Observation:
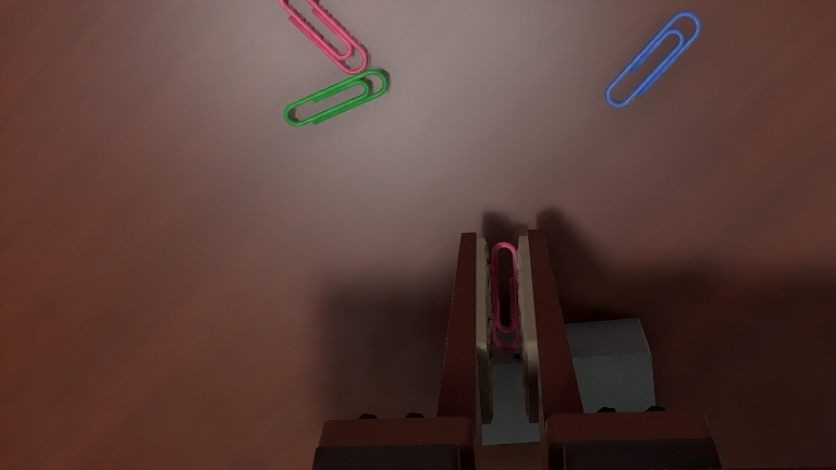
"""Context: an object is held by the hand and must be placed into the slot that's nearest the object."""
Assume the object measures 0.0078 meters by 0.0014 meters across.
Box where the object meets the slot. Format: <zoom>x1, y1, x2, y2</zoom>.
<zoom>450, 210, 620, 380</zoom>
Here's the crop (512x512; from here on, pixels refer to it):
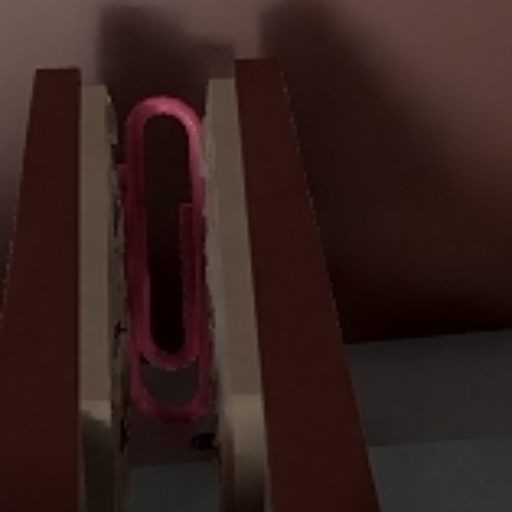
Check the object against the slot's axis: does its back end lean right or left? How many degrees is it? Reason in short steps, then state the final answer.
Leading end at (172, 423)
20 mm back along its center line: (161, 193)
If it were straight, that would be at (143, 193)
The difference has a component of 18.4 px right
At about 12.49 px/mm, that's 18.4 / 12.49 = 1.5 mm
Its back end leans asin(1.5 / 20) = 4° that way, so its leading end points left
=> 4° right
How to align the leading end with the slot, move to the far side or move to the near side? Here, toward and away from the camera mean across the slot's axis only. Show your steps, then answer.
Leading end at (172, 423), slot at (252, 437)
Gap along the axis ≈ 1.1 mm
Pushed straight in, it lands at (173, 435)
Its miss has a component of 9.9 px to the far side
Scale that way ≈ 4.9 px/mm
Offset = 9.9 / 4.9 = 2.0 mm
=> Near side
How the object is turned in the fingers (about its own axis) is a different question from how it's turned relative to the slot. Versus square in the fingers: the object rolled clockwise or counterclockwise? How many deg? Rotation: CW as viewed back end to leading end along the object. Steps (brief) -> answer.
Across its leading end, its midline runs from (138, 420) to (206, 427)
Square in the fingers, that would run from (136, 425) to (208, 422)
So it's rolled about 17° clockwise
=> 17° clockwise
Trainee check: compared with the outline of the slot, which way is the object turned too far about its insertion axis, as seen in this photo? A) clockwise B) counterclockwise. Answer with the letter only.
A
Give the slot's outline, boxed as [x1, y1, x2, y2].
[193, 425, 311, 449]
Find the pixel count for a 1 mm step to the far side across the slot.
5.0
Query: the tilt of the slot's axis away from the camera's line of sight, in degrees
67
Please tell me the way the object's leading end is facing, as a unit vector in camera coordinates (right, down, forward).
[0.07, 0.96, 0.29]
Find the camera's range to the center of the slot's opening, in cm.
21.9 cm
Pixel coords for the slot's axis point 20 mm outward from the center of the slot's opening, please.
(224, 204)
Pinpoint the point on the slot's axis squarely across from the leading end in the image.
(250, 425)
